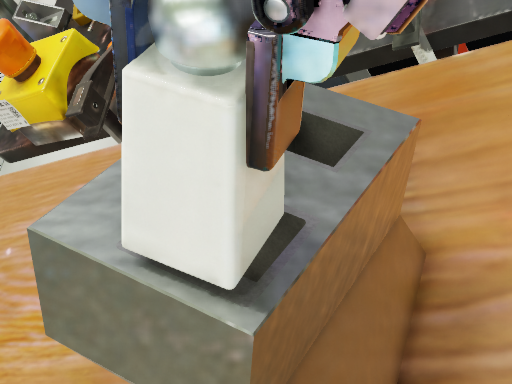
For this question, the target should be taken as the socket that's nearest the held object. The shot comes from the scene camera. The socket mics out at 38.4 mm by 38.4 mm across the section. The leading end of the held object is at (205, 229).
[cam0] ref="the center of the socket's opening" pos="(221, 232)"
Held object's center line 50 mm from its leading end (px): (205, 80)
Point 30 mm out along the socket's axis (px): (224, 148)
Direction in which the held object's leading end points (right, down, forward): [-0.05, 0.75, 0.66]
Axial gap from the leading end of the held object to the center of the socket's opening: 6 mm
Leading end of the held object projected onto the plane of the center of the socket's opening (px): (205, 244)
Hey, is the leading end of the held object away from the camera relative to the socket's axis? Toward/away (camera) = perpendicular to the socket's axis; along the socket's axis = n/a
No
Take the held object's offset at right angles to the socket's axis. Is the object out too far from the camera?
No
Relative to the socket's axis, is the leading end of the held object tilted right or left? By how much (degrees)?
Right, 1 deg
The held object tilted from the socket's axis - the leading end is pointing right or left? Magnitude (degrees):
Right, 1 deg
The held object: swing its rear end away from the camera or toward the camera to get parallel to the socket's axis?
Away
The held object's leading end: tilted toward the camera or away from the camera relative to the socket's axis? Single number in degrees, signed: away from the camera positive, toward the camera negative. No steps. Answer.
4
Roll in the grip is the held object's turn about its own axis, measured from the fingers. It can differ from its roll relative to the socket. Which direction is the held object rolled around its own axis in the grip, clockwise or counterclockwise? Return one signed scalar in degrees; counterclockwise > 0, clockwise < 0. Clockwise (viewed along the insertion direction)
-1
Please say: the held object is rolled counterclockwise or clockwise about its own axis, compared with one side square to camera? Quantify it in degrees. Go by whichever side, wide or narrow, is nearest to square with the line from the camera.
Clockwise, 28 deg
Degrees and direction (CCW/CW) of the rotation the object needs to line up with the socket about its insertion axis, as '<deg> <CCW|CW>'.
5 CW
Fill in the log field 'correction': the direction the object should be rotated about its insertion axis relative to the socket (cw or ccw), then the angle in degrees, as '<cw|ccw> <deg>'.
cw 5
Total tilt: 4 deg
